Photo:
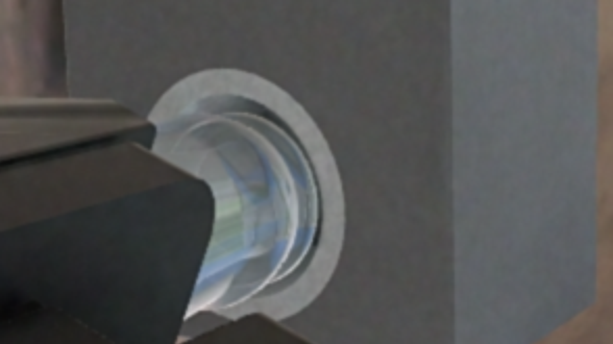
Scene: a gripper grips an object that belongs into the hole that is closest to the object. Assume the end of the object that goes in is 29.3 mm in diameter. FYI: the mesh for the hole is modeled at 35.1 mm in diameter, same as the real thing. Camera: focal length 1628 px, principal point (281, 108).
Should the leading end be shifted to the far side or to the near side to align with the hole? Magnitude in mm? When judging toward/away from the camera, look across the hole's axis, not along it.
Far side, 14 mm
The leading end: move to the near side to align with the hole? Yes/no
No
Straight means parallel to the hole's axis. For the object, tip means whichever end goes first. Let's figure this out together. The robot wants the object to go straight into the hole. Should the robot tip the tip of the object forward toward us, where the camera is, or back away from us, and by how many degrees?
Forward toward us, 5 degrees.
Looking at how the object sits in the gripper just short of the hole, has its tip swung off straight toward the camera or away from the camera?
Its tip has swung 5° away from the camera.
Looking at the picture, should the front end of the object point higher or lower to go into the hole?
higher
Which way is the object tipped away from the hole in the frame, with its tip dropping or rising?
dropping
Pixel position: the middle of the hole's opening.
(235, 197)
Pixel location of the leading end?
(249, 197)
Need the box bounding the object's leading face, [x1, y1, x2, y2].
[179, 113, 322, 280]
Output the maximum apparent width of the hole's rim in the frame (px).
209 px
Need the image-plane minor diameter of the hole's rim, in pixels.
161 px
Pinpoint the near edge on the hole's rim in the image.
(314, 167)
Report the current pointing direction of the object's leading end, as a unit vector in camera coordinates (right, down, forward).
[0.52, -0.11, 0.85]
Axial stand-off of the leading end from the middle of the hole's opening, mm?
14 mm
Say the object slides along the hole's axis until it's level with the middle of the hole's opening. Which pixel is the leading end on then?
(298, 178)
